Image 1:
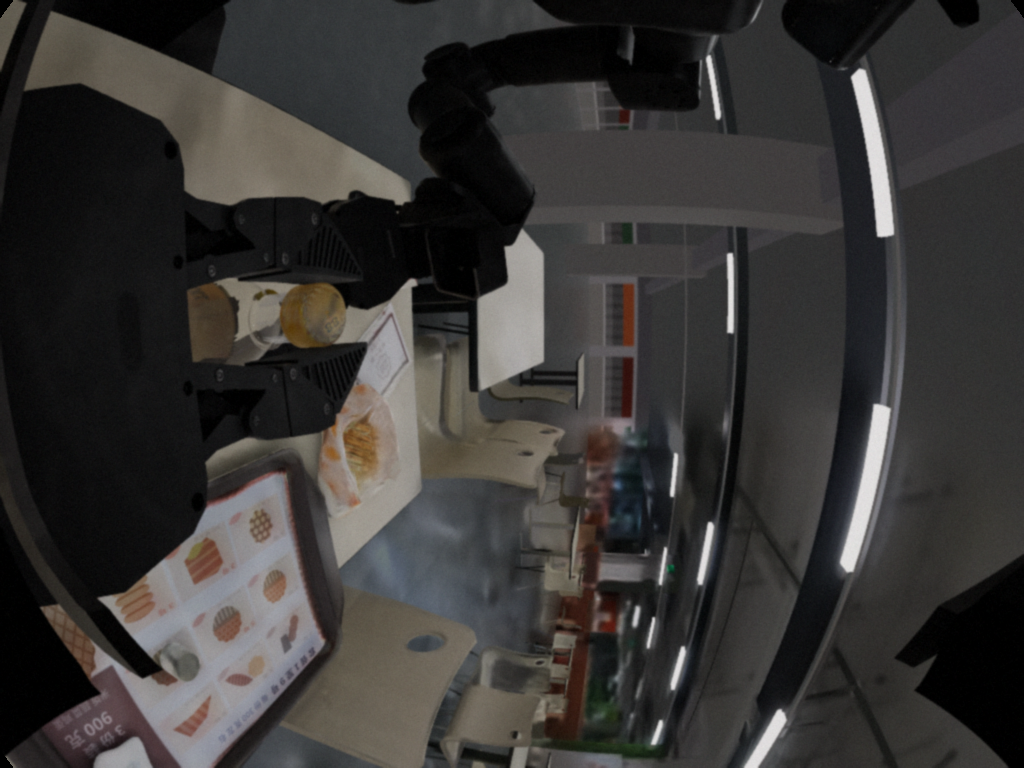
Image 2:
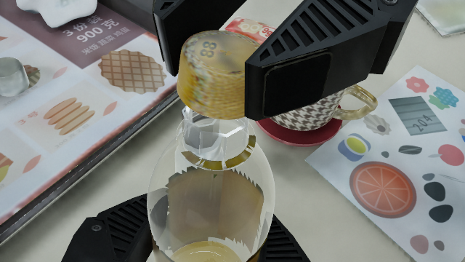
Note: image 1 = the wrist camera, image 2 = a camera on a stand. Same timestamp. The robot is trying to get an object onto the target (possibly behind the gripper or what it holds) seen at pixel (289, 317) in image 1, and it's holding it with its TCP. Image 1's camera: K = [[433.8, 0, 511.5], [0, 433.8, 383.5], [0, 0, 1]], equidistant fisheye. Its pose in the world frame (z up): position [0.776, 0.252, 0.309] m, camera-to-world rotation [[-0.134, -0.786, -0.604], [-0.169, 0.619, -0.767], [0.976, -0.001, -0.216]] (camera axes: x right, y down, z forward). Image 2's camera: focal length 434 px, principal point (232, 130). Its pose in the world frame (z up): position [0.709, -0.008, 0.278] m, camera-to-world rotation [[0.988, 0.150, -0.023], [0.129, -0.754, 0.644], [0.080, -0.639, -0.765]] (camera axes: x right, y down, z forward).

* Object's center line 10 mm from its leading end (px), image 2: (224, 68)
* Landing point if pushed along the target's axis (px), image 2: (218, 110)
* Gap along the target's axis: 10 mm
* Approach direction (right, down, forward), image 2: [-0.08, 0.64, 0.76]
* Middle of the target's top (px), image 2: (217, 110)
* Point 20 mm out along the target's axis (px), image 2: (221, 70)
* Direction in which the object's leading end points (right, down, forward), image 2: [-0.16, 0.73, 0.66]
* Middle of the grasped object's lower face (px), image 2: (220, 91)
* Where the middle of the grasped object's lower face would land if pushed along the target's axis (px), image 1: (288, 317)
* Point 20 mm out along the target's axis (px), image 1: (319, 314)
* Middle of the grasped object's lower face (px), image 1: (303, 316)
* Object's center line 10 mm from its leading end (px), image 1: (316, 315)
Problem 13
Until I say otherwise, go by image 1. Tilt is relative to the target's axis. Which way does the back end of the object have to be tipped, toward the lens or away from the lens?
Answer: Away from the lens
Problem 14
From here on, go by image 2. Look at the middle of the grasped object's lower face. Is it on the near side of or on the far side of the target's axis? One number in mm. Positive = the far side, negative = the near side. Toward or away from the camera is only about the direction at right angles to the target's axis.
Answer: 0
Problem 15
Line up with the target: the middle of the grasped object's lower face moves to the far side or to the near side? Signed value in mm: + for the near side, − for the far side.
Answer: 0
